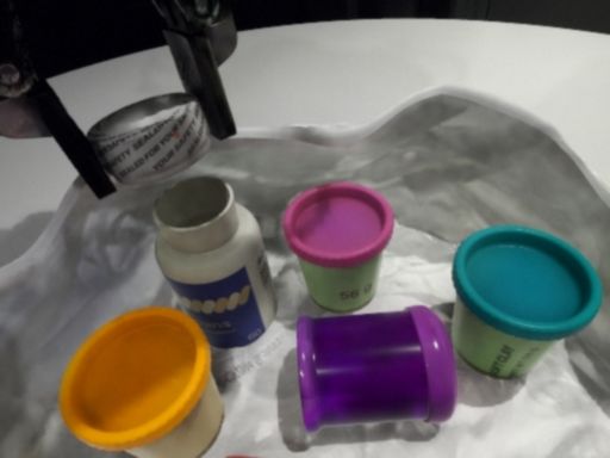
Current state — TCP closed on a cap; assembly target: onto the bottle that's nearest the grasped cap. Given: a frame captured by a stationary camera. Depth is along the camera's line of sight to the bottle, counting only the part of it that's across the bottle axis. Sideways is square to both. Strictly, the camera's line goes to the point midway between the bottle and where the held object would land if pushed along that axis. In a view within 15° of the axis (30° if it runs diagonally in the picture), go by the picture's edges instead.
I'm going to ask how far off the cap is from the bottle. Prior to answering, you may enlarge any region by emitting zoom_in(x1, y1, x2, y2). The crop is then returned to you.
zoom_in(50, 60, 240, 250)
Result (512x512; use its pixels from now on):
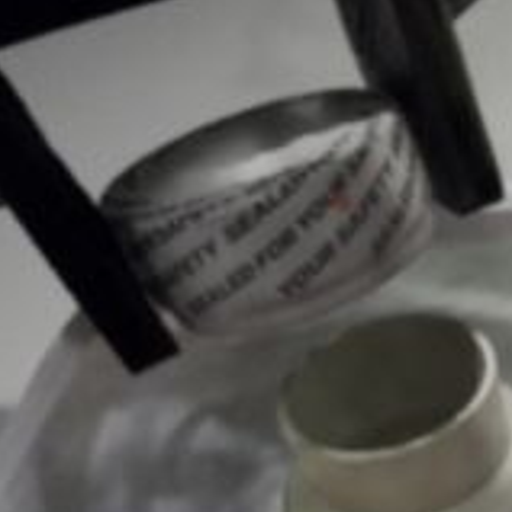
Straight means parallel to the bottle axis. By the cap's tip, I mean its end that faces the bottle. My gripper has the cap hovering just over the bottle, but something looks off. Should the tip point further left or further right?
Further left.
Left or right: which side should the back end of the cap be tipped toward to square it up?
Right
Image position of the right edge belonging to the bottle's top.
(490, 341)
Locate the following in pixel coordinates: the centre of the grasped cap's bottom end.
(306, 264)
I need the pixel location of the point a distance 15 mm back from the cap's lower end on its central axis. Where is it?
(256, 164)
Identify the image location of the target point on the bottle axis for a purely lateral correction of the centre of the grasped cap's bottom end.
(343, 273)
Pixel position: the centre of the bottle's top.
(385, 379)
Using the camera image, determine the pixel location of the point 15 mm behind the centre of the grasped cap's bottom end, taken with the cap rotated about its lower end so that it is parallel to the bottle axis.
(265, 168)
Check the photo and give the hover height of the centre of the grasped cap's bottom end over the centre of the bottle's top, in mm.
19.3 mm
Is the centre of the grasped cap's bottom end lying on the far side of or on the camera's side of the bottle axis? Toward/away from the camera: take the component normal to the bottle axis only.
far side
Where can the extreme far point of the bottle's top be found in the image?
(360, 322)
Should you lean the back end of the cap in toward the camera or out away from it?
toward
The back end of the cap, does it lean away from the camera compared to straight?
Yes
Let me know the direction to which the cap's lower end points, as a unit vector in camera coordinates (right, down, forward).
[0.22, 0.77, 0.60]
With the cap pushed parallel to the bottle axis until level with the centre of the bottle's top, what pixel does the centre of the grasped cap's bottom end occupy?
(351, 369)
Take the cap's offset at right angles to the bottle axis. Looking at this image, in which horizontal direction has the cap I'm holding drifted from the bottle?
To the left.
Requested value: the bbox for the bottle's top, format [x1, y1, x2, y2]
[275, 312, 495, 456]
